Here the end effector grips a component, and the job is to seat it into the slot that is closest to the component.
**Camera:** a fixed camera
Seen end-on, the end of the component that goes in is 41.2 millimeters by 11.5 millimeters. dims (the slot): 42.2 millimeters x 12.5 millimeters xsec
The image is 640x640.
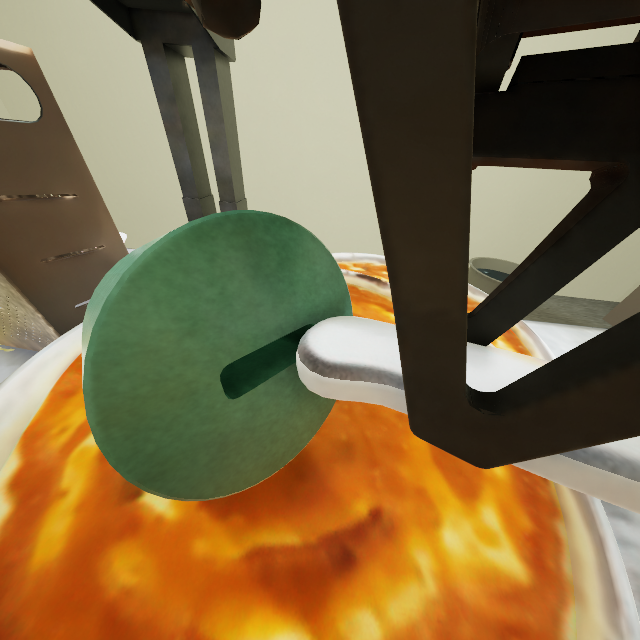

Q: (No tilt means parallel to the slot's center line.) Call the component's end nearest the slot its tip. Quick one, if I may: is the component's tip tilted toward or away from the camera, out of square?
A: Toward

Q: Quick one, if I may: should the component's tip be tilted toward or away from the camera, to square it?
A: Away

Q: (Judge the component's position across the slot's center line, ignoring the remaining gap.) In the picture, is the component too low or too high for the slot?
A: It's too high in the picture.

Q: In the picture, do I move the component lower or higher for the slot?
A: Move it lower in the picture.

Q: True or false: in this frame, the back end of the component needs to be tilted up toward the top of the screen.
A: True

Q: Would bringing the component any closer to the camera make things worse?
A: No
